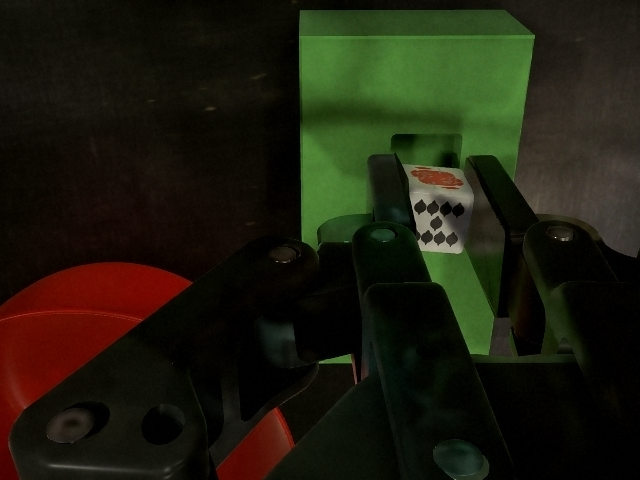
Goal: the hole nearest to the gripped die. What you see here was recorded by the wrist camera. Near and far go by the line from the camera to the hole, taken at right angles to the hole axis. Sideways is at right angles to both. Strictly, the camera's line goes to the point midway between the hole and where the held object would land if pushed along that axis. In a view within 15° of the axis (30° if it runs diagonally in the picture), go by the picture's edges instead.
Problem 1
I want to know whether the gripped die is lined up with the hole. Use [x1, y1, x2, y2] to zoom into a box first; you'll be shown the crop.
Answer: [350, 130, 500, 280]
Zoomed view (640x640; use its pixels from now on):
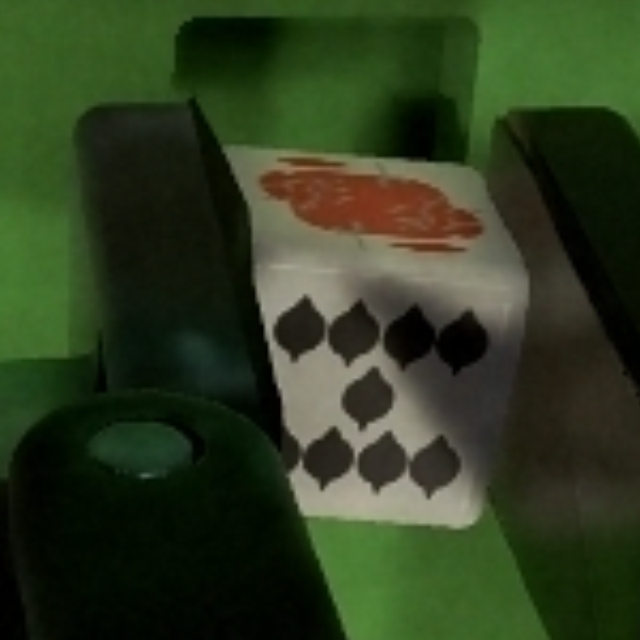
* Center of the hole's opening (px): (317, 158)
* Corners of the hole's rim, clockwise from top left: (173, 17), (482, 15), (454, 292), (159, 294)
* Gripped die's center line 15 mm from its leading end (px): (362, 391)
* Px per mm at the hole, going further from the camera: 14.8
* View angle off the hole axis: 25°
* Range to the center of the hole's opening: 19.0 cm
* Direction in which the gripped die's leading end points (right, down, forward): [-0.02, -0.48, 0.88]
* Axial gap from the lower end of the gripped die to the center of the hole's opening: 11.5 mm
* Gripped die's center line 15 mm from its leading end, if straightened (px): (361, 393)
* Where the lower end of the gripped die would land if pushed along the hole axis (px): (294, 193)

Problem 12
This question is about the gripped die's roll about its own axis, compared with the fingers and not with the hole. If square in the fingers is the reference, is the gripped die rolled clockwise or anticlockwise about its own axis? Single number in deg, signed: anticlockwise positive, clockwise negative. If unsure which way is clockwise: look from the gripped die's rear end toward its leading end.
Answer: -5

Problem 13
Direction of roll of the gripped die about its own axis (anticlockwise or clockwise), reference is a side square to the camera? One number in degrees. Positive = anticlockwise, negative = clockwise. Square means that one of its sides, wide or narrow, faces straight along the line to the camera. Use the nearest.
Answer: -27

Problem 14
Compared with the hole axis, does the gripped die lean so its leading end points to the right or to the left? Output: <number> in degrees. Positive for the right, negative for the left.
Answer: 0

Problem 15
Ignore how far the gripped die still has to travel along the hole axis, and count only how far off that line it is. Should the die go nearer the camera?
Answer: Yes

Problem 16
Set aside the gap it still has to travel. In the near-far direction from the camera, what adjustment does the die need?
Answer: Move it nearer the camera.

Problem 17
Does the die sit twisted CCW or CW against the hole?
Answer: It sits twisted 6° CW.

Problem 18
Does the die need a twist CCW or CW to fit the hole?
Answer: It needs a 6° twist CCW.
